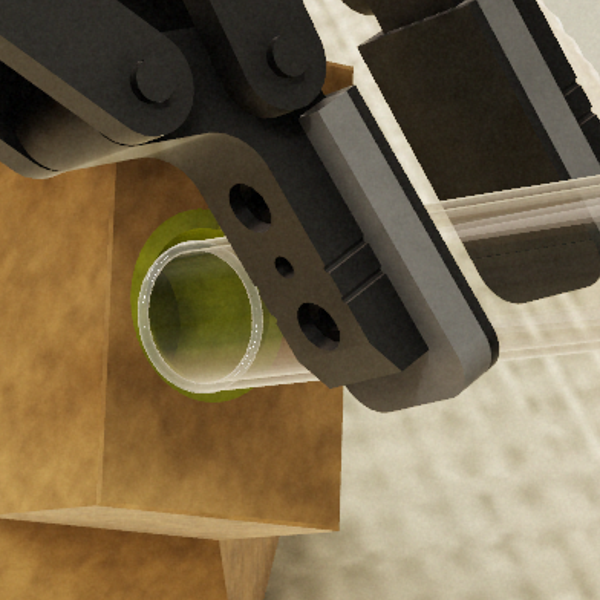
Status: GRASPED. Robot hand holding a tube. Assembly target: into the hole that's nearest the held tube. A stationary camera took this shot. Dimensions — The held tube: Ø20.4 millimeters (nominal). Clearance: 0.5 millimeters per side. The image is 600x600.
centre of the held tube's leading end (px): (198, 317)
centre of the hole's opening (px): (209, 305)
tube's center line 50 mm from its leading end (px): (444, 283)
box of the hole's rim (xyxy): [146, 228, 269, 382]
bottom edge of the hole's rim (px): (221, 382)
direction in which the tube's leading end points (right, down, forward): [-0.62, 0.11, 0.78]
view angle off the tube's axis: 37°
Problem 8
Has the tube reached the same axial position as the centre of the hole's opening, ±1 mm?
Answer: no
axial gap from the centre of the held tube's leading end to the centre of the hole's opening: 8.2 mm
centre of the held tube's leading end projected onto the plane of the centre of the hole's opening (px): (161, 323)
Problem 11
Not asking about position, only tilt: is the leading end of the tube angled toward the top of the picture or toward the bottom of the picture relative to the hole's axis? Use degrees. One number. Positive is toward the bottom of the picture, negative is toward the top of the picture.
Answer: -1
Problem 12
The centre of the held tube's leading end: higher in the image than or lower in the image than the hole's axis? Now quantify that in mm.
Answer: lower, 1.3 mm
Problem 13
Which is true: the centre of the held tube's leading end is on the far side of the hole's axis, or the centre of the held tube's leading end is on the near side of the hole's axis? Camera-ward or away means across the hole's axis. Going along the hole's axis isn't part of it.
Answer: near side
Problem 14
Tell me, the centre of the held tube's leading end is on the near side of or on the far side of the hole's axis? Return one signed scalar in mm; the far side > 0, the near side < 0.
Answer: -8.6
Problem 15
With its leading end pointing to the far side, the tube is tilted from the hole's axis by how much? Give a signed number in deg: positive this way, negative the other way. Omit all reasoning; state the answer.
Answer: 1
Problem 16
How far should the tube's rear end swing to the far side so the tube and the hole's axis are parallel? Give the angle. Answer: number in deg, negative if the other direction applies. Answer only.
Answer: 1
